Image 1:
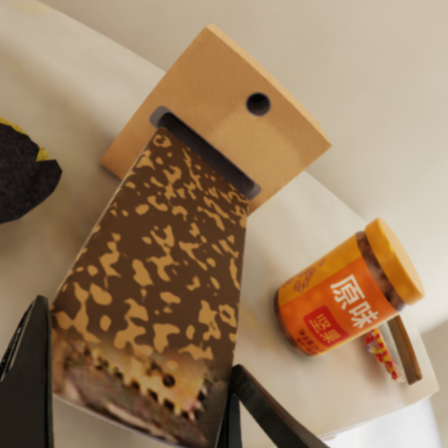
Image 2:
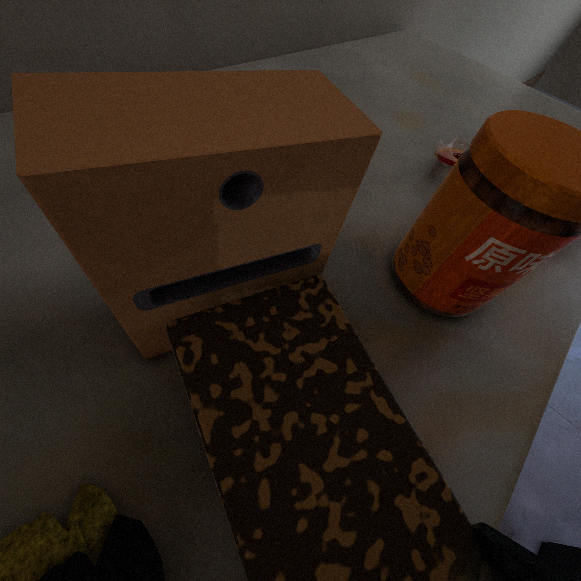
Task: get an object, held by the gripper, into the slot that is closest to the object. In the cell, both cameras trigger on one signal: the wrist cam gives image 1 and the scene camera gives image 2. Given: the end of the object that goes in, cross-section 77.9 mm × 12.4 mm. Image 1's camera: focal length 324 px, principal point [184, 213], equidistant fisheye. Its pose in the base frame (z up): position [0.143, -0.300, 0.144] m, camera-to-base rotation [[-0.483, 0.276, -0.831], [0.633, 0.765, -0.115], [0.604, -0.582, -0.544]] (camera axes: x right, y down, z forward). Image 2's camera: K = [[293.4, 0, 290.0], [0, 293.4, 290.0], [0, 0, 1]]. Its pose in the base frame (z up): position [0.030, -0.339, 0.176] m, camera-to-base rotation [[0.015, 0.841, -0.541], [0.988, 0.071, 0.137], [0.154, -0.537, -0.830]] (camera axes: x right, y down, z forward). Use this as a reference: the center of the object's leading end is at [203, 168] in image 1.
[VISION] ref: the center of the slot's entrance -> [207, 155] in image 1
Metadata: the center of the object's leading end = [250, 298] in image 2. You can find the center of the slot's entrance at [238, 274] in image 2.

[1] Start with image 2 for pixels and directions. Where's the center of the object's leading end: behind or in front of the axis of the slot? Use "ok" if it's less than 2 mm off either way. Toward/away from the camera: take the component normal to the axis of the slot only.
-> Behind
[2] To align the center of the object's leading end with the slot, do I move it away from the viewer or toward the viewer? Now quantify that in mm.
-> 4.2 mm toward
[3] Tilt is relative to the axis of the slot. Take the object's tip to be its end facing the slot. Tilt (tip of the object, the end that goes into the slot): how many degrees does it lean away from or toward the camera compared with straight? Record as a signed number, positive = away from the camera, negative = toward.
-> -5°
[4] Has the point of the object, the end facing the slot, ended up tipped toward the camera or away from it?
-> Toward the camera
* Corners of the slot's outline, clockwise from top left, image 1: [167, 109], [256, 185], [243, 197], [154, 125]
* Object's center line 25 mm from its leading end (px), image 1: [196, 190]
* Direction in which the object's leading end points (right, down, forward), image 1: [0.20, -0.63, 0.75]
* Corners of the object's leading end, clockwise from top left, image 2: [164, 319], [320, 271], [314, 282], [168, 329]
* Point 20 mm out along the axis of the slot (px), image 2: [254, 309]
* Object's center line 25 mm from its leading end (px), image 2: [272, 345]
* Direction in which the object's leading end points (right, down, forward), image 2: [-0.44, -0.82, 0.36]
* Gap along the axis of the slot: 11.9 mm
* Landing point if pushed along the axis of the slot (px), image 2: [241, 278]
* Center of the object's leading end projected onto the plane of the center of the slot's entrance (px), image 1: [205, 160]
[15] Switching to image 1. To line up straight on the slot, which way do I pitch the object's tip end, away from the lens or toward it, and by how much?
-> Away from the lens, 4°
